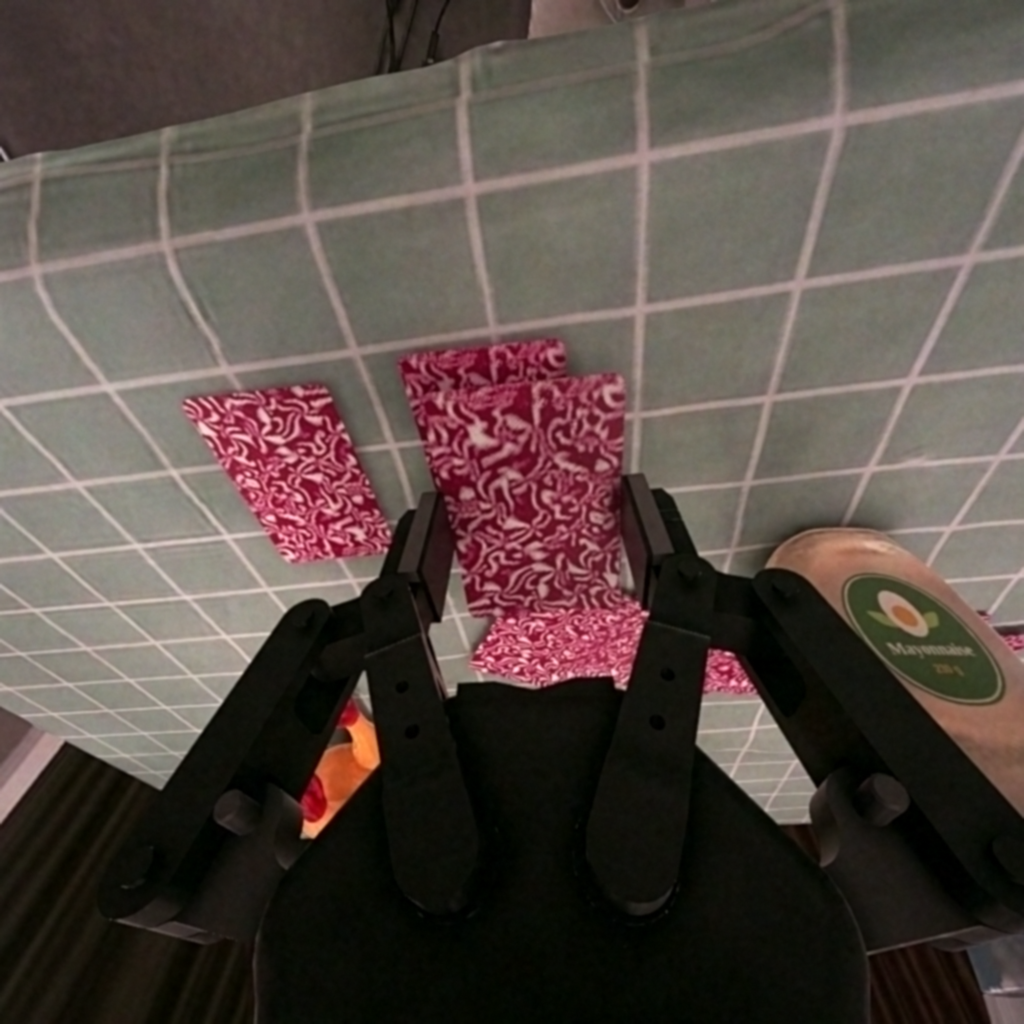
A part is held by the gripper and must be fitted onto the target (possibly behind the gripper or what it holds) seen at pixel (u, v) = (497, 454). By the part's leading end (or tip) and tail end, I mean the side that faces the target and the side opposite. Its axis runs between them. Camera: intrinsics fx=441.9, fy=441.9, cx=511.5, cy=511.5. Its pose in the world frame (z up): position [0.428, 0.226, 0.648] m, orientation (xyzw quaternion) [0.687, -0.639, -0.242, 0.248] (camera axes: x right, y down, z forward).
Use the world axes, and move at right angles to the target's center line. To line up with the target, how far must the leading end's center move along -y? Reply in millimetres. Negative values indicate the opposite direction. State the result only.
-13
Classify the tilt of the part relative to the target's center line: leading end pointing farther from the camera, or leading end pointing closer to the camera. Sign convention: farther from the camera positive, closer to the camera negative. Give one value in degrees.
8
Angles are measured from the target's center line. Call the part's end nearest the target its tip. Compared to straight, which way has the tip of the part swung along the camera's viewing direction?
Away from the camera
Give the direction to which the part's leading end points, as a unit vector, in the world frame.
[-0.14, -0.01, -0.99]
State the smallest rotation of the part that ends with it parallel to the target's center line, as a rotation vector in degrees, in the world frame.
[0, -8, 0]
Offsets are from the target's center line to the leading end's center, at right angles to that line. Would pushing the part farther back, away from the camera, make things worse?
No
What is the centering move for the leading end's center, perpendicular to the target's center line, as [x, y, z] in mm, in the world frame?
[-2.8, 13.4, 0.0]
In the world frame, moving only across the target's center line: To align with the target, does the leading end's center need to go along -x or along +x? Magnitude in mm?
-x, 3 mm
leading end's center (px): (533, 511)
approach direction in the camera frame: [0.02, -0.65, 0.76]
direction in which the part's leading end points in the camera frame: [0.01, -0.54, 0.84]
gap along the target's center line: 36 mm
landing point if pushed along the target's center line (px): (531, 450)
